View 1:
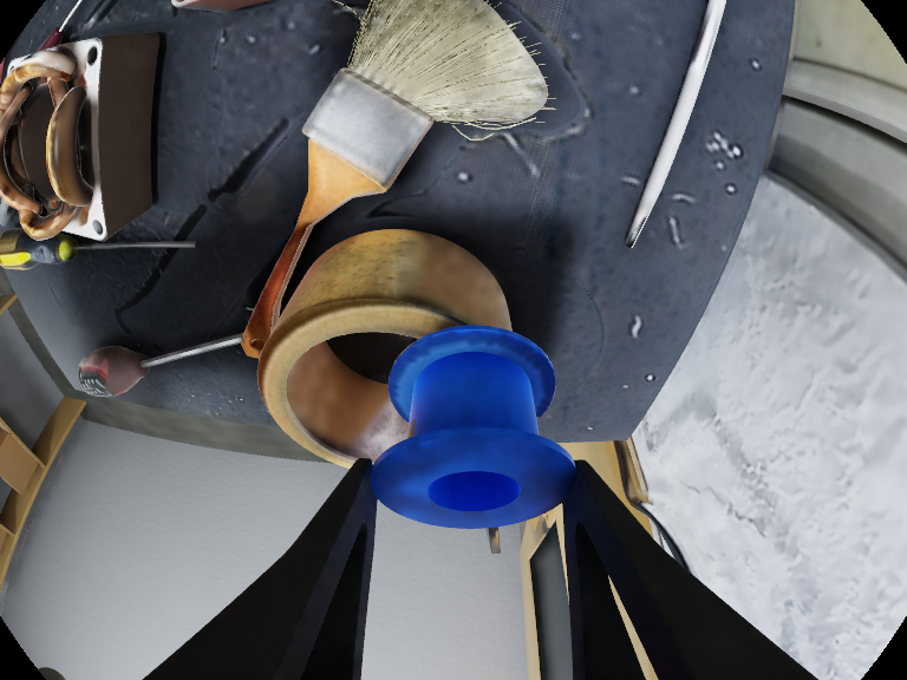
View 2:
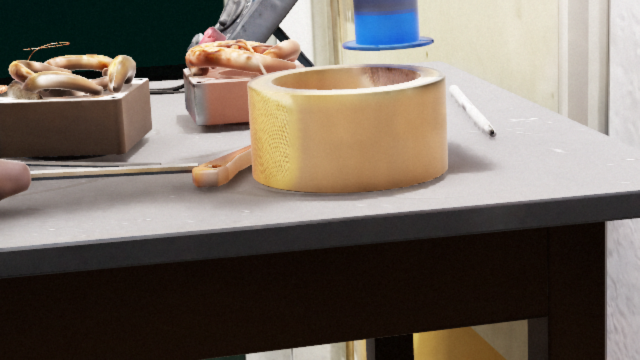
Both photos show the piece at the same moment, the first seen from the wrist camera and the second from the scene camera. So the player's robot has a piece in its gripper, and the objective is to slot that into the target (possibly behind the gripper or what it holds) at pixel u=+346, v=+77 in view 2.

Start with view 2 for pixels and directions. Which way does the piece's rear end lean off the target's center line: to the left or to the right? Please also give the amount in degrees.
Left, 1°

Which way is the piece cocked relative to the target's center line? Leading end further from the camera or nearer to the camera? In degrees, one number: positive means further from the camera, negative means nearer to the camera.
0

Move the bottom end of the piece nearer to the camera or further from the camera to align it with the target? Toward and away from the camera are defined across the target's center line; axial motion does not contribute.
Nearer

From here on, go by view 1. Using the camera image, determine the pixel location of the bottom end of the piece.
(472, 390)

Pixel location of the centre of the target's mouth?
(386, 413)

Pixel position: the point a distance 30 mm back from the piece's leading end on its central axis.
(474, 479)

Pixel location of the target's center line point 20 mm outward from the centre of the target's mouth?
(379, 458)

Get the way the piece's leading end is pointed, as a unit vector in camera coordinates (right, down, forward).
[0.01, -0.64, 0.77]

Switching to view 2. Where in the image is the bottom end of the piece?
(388, 45)

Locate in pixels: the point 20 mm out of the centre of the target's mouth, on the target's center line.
(345, 39)

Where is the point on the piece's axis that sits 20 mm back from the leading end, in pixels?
(386, 8)

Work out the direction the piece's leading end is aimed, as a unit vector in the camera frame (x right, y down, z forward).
[0.06, 0.98, 0.21]

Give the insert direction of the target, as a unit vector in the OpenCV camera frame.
[0.05, 0.97, 0.22]

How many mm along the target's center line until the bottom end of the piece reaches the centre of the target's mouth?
12.0 mm

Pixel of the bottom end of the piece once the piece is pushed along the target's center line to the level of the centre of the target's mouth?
(388, 66)

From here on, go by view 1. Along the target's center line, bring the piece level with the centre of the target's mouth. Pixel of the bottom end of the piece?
(471, 362)
